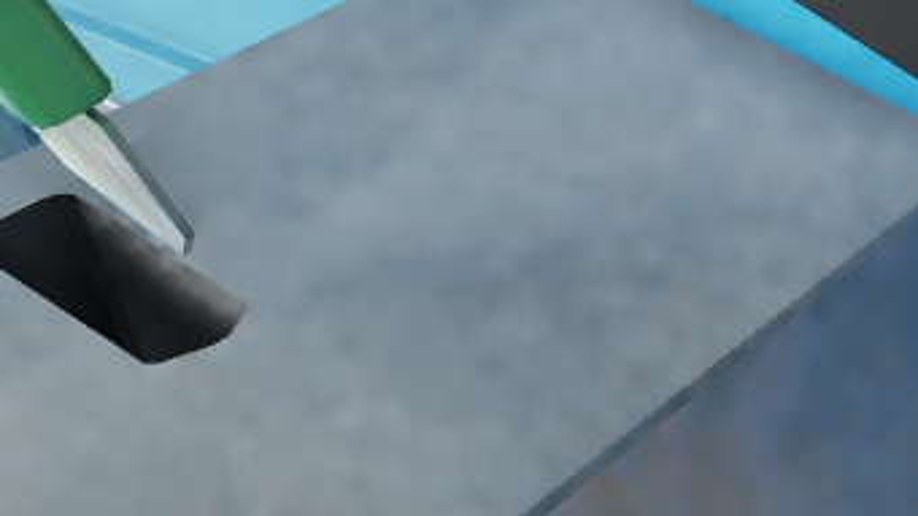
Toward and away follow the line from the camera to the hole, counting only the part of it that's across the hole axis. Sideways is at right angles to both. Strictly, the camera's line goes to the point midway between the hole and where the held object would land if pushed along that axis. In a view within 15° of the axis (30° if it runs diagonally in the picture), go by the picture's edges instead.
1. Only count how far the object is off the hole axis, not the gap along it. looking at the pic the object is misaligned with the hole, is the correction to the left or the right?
to the left
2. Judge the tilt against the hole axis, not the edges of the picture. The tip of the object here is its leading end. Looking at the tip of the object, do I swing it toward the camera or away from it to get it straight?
Toward
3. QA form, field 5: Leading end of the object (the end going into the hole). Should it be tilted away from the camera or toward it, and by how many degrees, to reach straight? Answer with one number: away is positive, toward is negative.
-2°
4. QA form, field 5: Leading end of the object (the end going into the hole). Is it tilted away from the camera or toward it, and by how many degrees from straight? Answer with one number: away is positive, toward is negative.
2°
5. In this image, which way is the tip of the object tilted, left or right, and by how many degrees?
Right, 9 degrees
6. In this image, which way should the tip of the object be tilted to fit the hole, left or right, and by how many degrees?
Left, 9 degrees
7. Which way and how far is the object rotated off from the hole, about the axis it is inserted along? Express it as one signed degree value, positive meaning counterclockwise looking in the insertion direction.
-3°
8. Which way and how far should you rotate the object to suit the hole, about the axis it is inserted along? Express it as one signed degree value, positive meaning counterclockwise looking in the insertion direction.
+3°
